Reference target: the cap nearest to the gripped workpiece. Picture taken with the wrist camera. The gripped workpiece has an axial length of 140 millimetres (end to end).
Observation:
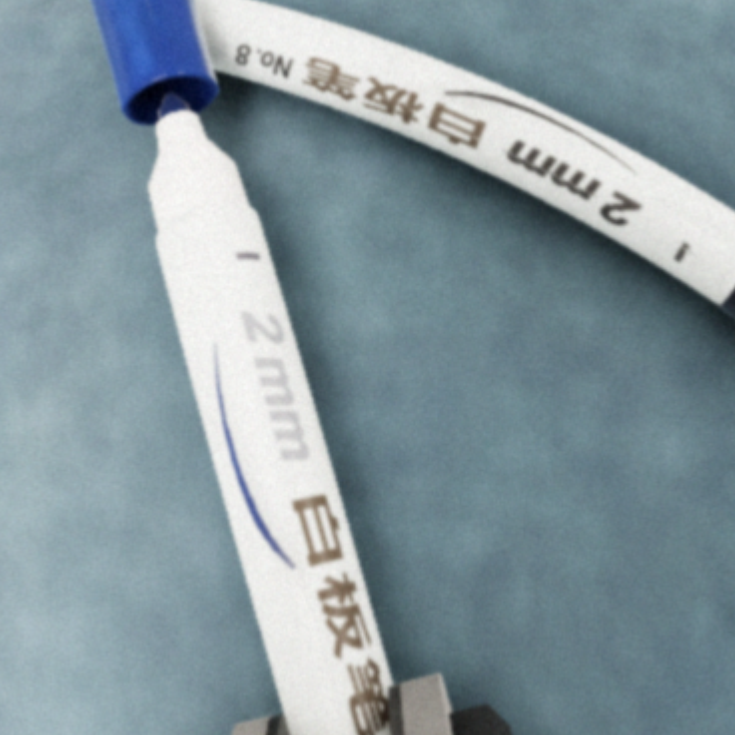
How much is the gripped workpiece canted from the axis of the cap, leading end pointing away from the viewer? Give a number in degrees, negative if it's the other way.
6

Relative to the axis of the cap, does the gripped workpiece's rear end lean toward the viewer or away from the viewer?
toward

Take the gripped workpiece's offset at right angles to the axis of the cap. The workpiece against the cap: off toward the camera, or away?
toward the camera
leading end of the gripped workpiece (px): (169, 96)
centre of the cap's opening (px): (170, 101)
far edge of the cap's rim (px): (176, 120)
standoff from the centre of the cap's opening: 0 mm
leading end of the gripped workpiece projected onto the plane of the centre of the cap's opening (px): (169, 95)
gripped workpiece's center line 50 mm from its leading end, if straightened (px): (250, 387)
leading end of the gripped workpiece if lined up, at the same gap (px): (171, 101)
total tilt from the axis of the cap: 6°
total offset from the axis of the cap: 2 mm
